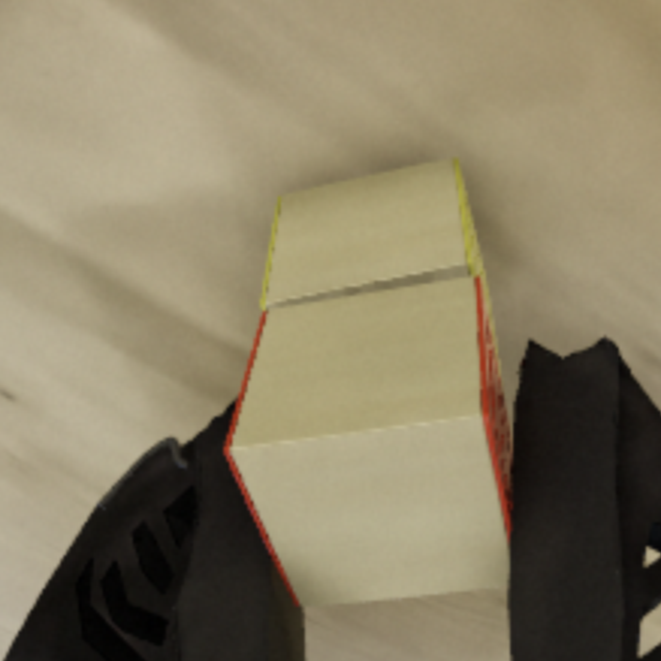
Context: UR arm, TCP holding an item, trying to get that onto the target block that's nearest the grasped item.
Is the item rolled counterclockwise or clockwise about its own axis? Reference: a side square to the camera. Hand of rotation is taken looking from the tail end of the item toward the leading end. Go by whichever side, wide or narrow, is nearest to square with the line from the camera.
counterclockwise
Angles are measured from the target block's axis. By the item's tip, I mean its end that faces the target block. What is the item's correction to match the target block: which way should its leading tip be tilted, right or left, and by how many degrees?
Left, 3 degrees
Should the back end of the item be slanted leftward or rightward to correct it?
It should be slanted rightward.
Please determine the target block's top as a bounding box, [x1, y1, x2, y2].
[258, 261, 507, 443]
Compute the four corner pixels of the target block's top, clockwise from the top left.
(258, 304), (473, 261), (507, 409), (318, 443)
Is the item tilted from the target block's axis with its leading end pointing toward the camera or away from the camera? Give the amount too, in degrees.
away, 6 deg
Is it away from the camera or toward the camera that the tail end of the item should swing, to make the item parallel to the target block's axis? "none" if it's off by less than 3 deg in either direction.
away
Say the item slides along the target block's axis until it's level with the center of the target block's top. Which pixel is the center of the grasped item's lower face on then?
(392, 358)
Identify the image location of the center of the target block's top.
(389, 360)
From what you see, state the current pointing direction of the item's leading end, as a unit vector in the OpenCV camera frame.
[0.04, -0.56, 0.83]
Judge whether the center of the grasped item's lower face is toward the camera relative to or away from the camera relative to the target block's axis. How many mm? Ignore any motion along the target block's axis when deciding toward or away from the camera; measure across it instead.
toward, 0.4 mm
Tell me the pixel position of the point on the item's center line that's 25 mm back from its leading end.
(383, 500)
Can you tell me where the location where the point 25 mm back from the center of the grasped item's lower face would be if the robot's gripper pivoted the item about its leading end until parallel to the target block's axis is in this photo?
(395, 513)
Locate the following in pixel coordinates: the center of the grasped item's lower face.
(392, 375)
